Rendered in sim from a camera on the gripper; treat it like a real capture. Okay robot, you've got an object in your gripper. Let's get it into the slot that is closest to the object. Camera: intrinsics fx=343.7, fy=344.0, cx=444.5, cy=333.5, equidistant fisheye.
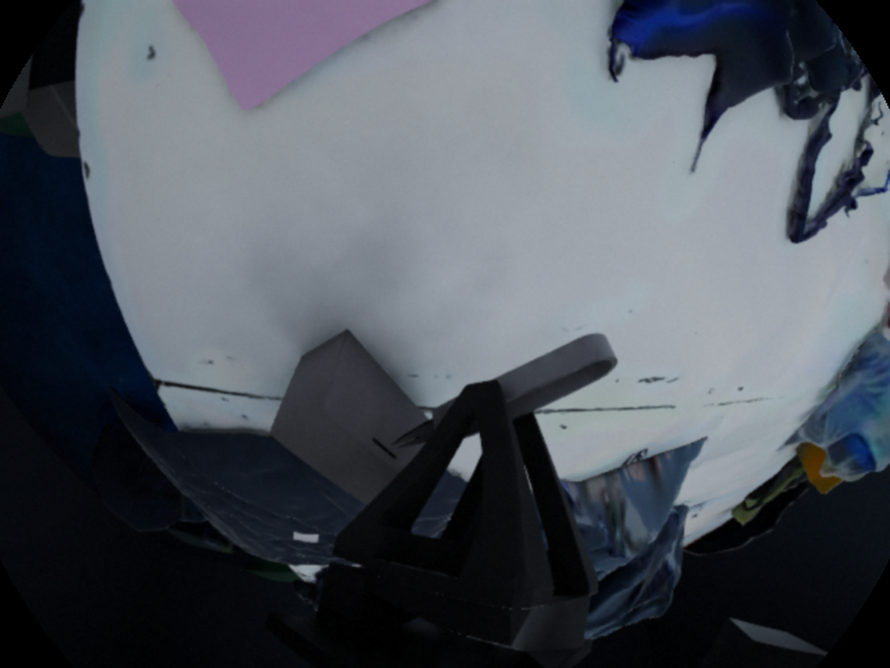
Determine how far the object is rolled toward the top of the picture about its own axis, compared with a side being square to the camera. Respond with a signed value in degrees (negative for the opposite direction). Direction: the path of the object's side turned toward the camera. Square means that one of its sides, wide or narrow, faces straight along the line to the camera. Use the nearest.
29
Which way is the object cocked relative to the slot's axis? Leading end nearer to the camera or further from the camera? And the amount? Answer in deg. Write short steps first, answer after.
If it were straight, the object would be seen about 60° from end-on
It's seen about 52° from end-on
Its tail end leans 60 - 52 = 8° nearer to the camera, so its leading end points further from the camera
Final answer: Further, 8°
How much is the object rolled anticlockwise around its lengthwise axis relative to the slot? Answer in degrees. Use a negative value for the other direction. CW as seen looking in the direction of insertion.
15
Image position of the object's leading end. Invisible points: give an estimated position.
(393, 446)
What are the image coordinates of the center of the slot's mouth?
(384, 448)
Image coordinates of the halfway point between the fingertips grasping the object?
(500, 398)
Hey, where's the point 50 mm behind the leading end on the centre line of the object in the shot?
(483, 410)
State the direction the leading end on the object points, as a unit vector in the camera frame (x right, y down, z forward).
[-0.81, 0.45, 0.38]
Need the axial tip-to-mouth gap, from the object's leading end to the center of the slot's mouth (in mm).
4.9 mm
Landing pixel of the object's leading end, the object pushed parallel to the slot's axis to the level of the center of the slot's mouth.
(384, 449)
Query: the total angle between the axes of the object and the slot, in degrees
9°
